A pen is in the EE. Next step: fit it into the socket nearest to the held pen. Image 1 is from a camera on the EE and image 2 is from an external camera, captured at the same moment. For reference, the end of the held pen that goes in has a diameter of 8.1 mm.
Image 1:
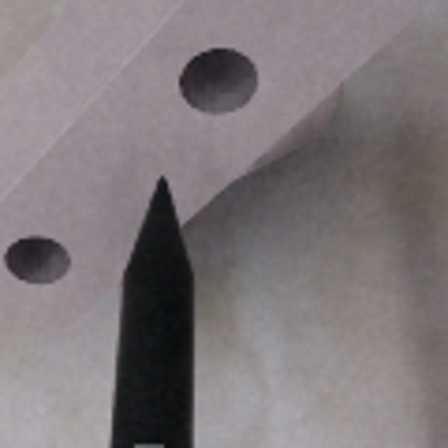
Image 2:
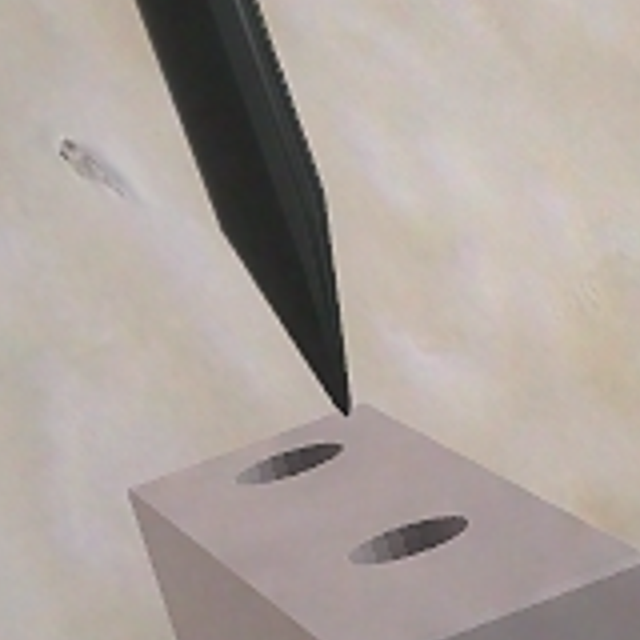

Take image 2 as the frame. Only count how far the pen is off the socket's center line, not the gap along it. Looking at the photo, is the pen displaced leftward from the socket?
Yes
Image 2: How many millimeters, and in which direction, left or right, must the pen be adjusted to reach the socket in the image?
1.4 mm, right
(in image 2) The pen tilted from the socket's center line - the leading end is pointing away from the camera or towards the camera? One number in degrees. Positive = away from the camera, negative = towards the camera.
-4
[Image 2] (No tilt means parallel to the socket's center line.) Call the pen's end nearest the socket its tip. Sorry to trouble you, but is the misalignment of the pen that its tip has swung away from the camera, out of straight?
No
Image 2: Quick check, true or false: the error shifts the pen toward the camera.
False
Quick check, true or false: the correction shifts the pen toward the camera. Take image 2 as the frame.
True
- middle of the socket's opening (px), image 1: [218, 82]
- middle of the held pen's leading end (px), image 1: [162, 176]
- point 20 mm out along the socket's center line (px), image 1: [223, 202]
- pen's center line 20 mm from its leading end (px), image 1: [157, 312]
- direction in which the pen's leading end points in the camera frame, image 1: [0.06, -0.85, 0.53]
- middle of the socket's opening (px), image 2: [407, 540]
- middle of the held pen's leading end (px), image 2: [348, 417]
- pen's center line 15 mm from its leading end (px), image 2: [277, 223]
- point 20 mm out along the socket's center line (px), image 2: [322, 274]
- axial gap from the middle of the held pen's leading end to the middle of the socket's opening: 7.8 mm
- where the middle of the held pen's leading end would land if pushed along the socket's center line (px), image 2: [380, 517]
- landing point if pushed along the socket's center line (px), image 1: [163, 132]
